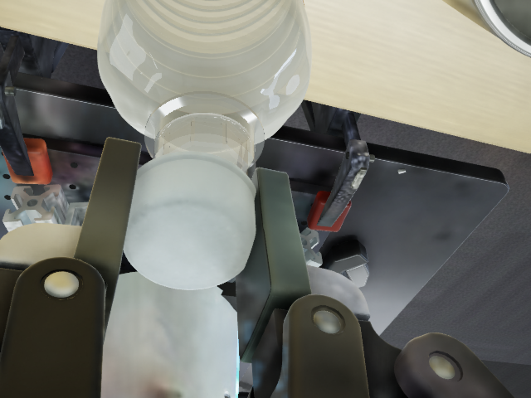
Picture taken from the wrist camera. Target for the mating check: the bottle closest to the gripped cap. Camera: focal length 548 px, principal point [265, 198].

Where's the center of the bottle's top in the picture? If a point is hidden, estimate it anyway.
[204, 172]
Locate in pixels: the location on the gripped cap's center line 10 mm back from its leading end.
[190, 238]
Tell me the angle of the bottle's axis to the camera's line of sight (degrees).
46.4
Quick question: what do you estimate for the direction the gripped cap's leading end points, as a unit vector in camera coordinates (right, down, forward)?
[-0.07, -0.61, 0.79]
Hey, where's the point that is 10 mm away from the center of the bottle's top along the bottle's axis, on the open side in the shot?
[203, 204]
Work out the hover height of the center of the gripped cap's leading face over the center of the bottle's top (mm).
16.9
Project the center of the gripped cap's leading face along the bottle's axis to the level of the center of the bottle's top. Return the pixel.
[194, 152]
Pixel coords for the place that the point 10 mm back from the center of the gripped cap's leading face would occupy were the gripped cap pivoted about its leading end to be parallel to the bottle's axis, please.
[190, 245]
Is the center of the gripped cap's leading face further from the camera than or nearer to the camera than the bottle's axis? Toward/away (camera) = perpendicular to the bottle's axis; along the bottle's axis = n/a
nearer
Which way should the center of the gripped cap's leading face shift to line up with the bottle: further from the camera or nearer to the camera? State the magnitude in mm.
6.8 mm further
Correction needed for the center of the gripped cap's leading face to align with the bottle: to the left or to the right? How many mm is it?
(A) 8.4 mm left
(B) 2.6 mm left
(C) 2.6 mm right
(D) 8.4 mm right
C
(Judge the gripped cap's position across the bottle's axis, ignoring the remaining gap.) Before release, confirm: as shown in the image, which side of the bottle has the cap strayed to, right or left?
Left
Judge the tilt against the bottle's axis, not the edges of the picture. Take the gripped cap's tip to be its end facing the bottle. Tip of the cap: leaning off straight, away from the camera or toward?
Away
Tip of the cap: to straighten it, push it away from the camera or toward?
Toward
